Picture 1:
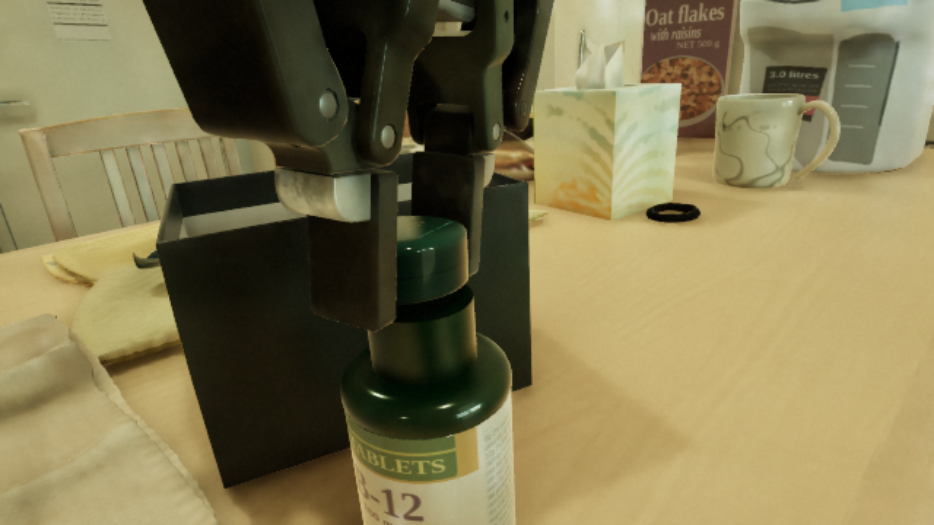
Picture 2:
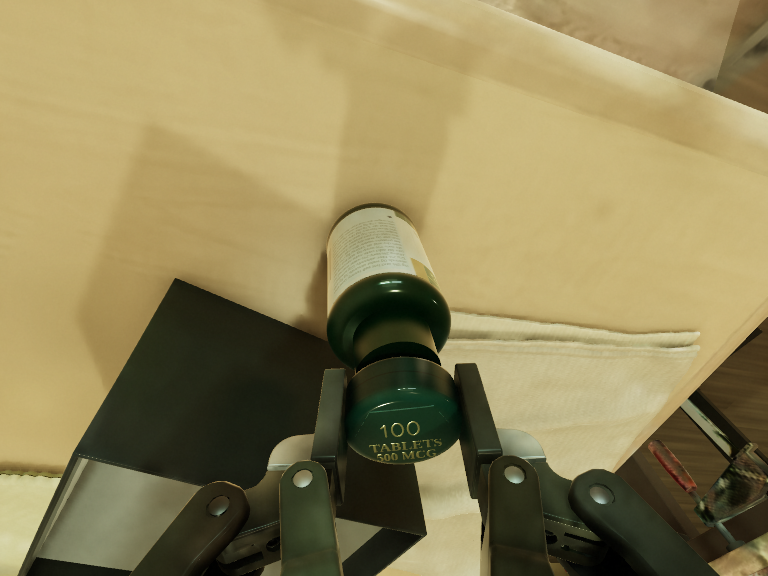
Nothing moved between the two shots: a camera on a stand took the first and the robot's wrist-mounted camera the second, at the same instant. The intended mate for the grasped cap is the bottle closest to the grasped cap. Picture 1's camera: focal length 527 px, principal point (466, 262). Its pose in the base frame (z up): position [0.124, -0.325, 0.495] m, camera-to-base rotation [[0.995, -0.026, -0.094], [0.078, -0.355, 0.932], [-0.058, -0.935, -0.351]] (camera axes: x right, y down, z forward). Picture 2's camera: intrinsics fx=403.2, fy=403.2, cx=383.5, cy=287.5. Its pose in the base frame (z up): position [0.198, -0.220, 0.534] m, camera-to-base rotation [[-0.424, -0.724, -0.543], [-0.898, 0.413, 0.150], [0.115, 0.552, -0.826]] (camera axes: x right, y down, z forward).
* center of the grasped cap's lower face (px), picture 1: (399, 282)
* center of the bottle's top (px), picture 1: (419, 297)
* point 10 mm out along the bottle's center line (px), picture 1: (415, 264)
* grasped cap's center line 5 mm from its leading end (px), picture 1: (398, 265)
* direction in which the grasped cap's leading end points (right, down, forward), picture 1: [0.05, 0.96, 0.27]
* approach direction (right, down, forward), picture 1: [0.06, 0.93, 0.35]
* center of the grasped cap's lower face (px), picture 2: (400, 394)
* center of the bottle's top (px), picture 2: (398, 374)
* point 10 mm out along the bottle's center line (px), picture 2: (403, 396)
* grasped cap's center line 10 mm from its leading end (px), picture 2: (402, 418)
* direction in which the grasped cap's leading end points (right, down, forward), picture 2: [-0.04, -0.58, 0.81]
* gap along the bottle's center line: 4 mm
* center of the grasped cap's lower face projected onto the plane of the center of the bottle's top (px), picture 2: (399, 386)
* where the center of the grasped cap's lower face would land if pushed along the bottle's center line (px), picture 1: (401, 294)
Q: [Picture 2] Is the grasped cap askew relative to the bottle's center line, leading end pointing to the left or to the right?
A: right
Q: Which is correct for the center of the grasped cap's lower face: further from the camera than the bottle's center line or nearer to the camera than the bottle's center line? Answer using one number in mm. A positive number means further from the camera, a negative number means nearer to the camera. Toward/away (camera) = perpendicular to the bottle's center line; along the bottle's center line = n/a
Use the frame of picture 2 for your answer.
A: +6
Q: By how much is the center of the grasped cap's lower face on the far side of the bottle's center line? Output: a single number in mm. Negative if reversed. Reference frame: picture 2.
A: +6
